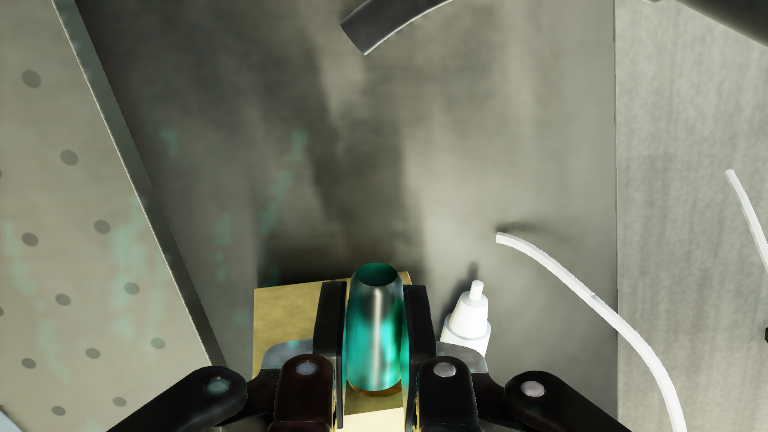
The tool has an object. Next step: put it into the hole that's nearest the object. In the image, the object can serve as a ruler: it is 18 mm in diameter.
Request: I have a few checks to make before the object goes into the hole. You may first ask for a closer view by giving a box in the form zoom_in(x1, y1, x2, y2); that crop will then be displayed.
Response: zoom_in(280, 200, 490, 410)
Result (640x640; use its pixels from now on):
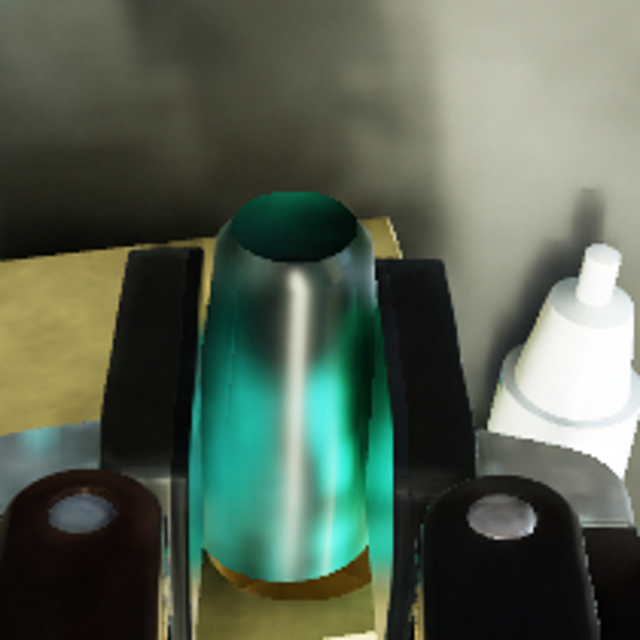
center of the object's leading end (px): [284, 513]
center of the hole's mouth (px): [303, 527]
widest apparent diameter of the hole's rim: 200 px
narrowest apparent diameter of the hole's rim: 141 px
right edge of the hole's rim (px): [403, 523]
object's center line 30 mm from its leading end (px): [285, 263]
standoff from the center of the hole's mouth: 1.9 mm
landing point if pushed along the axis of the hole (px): [285, 527]

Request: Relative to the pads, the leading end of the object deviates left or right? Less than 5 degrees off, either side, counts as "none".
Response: none

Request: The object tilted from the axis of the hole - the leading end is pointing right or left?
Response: left

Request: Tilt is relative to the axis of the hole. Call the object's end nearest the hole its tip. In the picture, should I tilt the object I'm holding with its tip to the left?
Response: No
